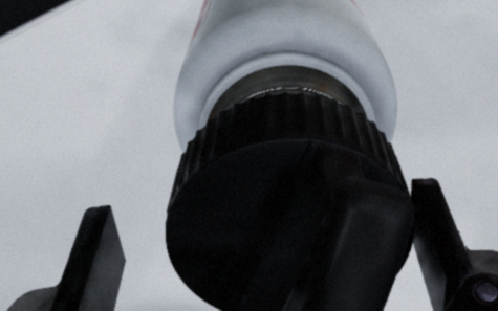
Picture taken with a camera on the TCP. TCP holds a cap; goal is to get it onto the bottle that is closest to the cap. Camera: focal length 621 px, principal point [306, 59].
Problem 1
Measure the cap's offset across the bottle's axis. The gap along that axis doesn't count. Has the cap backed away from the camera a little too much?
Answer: No

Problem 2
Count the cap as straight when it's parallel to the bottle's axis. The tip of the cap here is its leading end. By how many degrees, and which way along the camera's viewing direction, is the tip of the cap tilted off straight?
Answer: 7° toward the camera

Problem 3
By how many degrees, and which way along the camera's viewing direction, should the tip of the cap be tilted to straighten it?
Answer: 7° away from the camera
